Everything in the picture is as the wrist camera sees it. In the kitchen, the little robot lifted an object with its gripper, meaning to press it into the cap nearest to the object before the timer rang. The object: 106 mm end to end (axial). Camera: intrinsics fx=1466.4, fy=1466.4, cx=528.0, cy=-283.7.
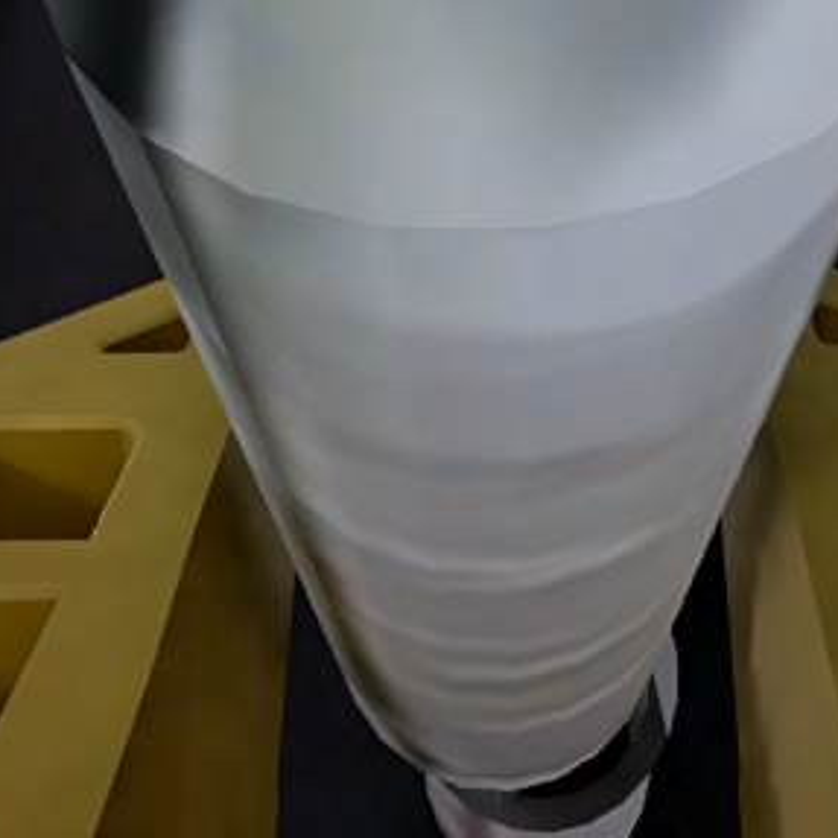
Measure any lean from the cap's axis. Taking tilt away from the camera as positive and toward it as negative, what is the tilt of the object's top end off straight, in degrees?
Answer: -4°
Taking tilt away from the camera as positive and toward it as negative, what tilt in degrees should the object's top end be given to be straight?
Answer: +4°
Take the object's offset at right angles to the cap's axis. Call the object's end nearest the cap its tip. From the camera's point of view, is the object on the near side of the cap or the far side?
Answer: The near side.
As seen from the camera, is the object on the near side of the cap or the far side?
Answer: near
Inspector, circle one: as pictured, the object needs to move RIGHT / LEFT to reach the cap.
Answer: Right
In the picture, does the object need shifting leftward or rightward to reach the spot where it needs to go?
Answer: It needs shifting rightward.
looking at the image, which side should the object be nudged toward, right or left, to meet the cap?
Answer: right
